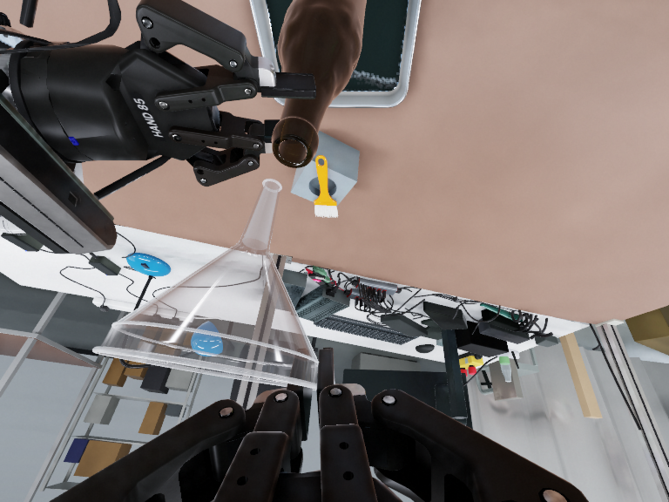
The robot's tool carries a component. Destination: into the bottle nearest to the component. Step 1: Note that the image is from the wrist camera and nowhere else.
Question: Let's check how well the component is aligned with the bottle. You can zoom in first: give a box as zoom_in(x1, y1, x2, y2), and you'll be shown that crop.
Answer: zoom_in(190, 110, 360, 280)
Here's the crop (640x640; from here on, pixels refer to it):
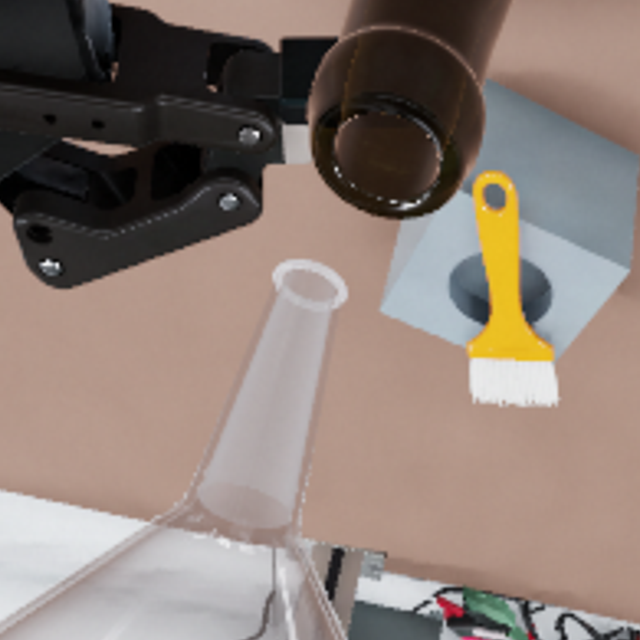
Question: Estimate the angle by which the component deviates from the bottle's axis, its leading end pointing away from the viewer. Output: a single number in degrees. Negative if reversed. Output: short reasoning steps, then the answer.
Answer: Leading end at (311, 281)
50 mm back along its center line: (230, 549)
If it were straight, that would be at (237, 531)
The difference has a component of 21.4 px away from the viewer
At about 3.42 px/mm, that's 21.4 / 3.42 = 6.3 mm
Its back end leans asin(6.3 / 50) = 7° that way, so its leading end points toward the viewer
Answer: -7
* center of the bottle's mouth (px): (386, 161)
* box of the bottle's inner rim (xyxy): [332, 114, 440, 204]
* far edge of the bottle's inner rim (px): (374, 200)
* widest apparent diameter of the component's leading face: 77 px
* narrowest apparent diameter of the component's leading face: 44 px
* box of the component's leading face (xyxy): [274, 256, 348, 305]
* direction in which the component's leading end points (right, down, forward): [0.15, -0.89, 0.44]
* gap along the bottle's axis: 34.4 mm
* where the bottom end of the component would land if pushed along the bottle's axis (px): (350, 147)
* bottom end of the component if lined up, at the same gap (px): (350, 295)
